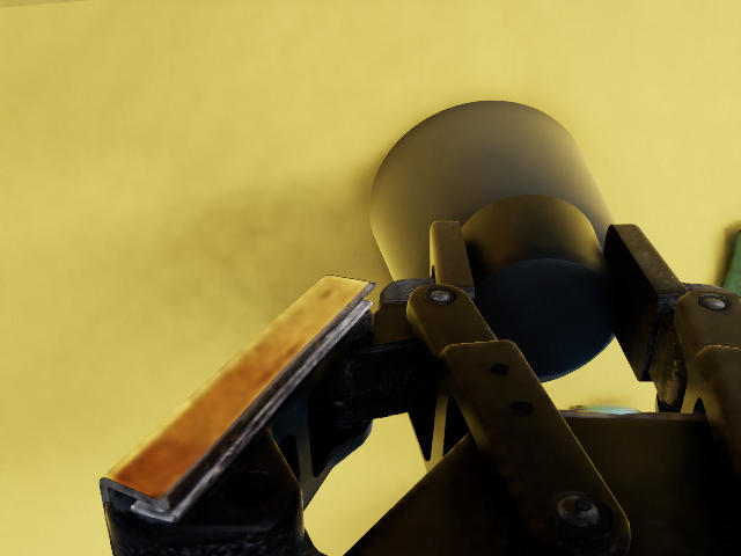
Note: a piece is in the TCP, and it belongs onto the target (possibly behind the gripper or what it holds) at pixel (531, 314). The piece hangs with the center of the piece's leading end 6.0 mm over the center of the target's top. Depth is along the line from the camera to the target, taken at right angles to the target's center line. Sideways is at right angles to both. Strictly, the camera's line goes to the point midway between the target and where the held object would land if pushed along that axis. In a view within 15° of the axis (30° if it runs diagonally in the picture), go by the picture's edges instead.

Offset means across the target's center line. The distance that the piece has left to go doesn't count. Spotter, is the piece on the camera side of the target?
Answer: Yes
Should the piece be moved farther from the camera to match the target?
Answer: Yes
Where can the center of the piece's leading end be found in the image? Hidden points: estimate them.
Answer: [522, 256]
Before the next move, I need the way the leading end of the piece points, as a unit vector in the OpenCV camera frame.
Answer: [0.04, -0.60, 0.80]
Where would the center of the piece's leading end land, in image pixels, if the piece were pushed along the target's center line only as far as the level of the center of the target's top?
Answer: [516, 244]
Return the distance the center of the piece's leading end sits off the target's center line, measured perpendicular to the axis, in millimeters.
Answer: 25.4
